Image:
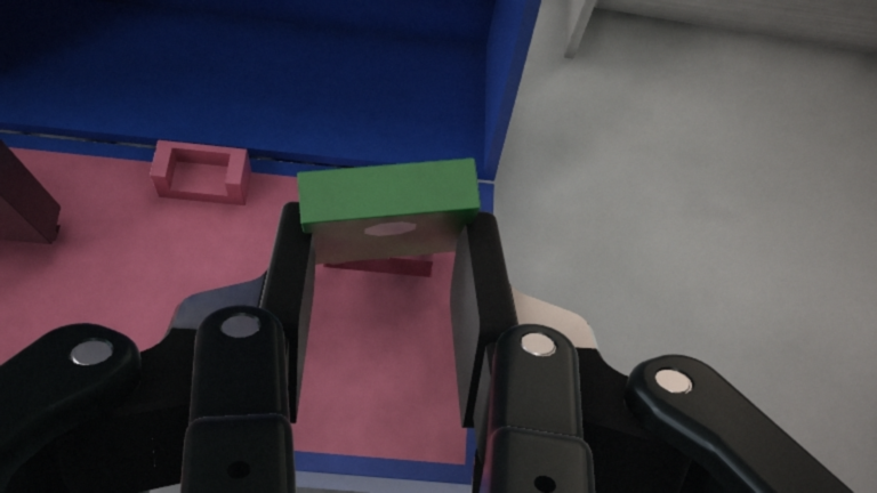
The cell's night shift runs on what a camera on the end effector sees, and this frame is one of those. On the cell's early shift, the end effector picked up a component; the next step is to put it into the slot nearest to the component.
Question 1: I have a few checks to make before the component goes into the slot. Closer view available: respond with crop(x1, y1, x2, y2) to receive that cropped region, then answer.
crop(270, 50, 570, 350)
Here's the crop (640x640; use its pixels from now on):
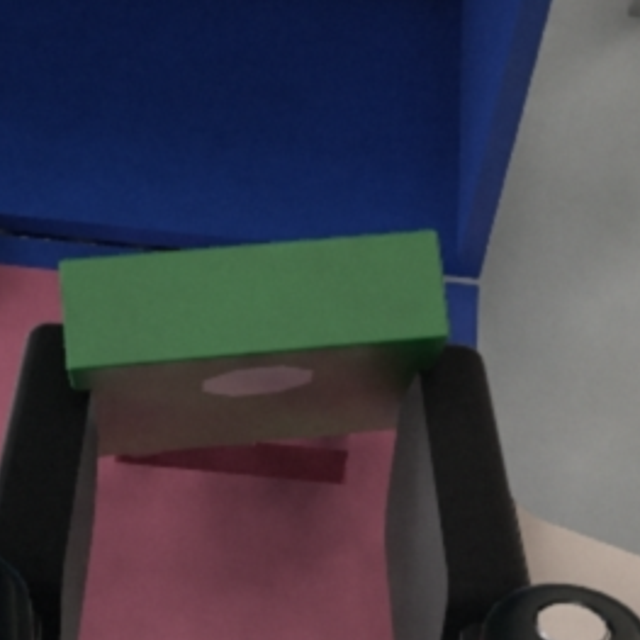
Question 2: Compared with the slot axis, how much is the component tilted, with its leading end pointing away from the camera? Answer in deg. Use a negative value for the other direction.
12.4
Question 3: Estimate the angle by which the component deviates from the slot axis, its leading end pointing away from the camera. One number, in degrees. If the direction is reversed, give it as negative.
12.4
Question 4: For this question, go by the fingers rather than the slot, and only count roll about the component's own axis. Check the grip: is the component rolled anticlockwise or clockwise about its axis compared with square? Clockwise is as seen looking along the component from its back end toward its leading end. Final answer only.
Anticlockwise
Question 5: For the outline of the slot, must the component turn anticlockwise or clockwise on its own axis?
Clockwise
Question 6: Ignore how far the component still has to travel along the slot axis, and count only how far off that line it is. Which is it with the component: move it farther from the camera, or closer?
Move it closer to the camera, 1.6 mm.
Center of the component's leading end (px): [238, 441]
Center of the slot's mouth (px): [233, 456]
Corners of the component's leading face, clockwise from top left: [136, 442], [337, 423], [339, 440], [137, 459]
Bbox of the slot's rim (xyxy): [116, 429, 348, 482]
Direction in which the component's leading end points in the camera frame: [-0.09, 0.22, 0.97]
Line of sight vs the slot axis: 24.0 deg
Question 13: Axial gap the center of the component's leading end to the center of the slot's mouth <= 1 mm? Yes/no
Yes
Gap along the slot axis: 0.5 mm
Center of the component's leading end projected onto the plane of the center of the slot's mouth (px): [238, 443]
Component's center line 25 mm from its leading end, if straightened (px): [248, 332]
